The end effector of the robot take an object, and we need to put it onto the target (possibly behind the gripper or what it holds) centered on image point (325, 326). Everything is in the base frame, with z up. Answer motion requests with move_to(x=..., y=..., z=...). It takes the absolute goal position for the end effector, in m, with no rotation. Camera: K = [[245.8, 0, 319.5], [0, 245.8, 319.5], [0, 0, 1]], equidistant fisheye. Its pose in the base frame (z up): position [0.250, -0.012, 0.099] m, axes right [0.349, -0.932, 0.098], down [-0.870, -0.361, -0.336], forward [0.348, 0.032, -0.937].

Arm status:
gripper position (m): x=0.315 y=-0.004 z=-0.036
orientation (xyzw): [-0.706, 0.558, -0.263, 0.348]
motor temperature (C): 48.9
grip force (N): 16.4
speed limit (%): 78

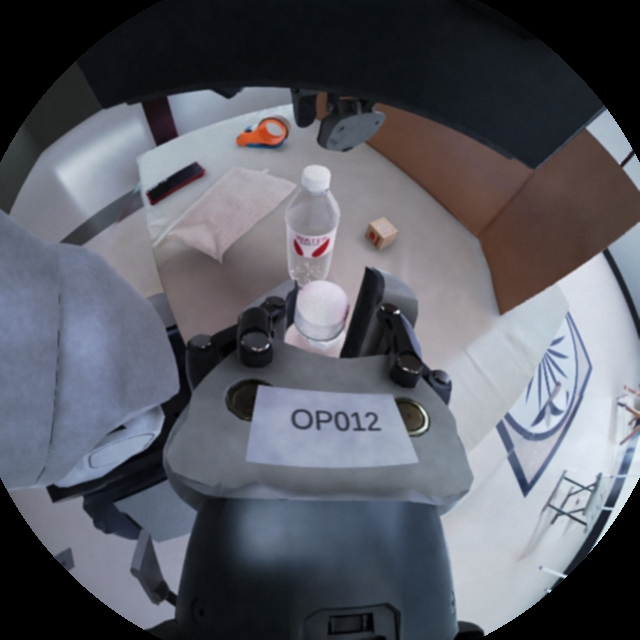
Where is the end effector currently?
x=0.315 y=-0.004 z=-0.036
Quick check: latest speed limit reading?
78%
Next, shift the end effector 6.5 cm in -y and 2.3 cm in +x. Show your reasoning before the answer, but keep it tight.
Now at x=0.315 y=-0.004 z=-0.036
Move by x=0.023 y=-0.065 z=0.000
x: 0.315 + 0.023 = 0.338
y: -0.004 - 0.065 = -0.069
z: -0.036 + 0.000 = -0.036
So: move_to(x=0.338, y=-0.069, z=-0.036)
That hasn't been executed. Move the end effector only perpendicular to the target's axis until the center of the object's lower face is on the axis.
move_to(x=0.318, y=-0.009, z=-0.036)
